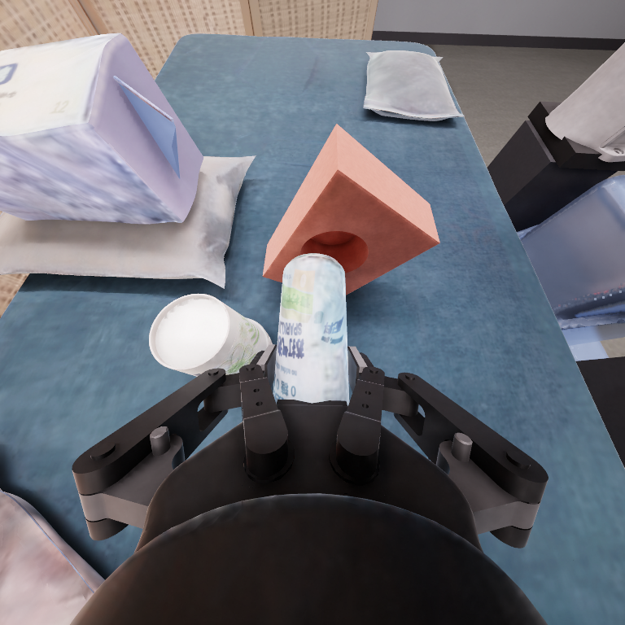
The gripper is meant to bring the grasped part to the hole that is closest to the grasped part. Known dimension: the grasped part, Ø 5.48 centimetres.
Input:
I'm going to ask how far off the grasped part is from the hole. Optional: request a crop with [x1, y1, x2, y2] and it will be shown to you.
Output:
[140, 150, 430, 440]
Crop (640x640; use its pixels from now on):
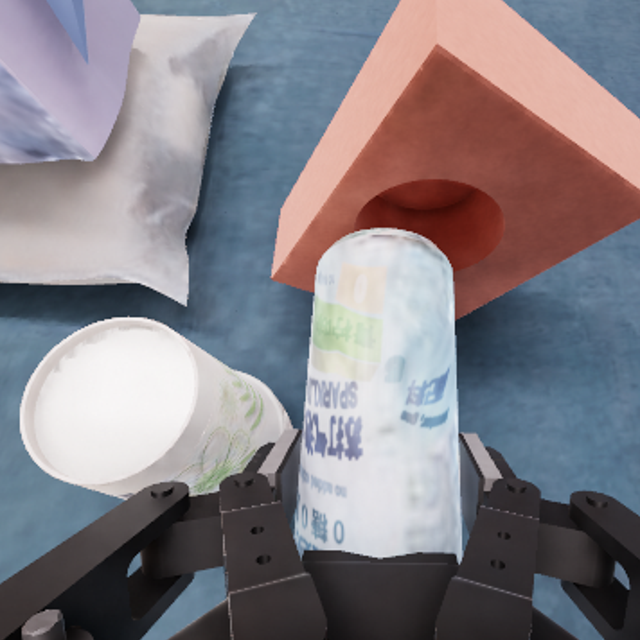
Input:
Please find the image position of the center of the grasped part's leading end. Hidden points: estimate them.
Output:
[384, 263]
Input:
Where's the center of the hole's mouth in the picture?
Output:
[427, 235]
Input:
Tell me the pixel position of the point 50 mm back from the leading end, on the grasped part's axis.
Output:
[381, 379]
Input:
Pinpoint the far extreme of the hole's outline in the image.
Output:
[424, 275]
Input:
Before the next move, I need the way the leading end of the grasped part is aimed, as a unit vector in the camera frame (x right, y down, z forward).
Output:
[0.03, -0.95, 0.32]
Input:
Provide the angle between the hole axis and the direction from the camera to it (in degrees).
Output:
53°
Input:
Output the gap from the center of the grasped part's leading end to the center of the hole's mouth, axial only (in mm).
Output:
6.1 mm
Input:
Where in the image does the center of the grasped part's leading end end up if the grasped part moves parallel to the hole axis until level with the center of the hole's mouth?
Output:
[385, 250]
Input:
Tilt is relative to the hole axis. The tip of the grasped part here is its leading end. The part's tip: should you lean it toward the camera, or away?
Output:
away
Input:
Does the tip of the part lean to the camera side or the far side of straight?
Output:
It leans to the camera side, by 2°.
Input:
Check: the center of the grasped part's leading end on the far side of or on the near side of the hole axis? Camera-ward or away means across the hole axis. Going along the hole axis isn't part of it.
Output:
far side
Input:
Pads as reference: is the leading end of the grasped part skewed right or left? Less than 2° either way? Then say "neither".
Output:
neither
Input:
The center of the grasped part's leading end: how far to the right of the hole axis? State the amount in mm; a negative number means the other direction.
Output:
-17.1
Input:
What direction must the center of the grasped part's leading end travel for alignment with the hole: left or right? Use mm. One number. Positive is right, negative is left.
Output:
17.1
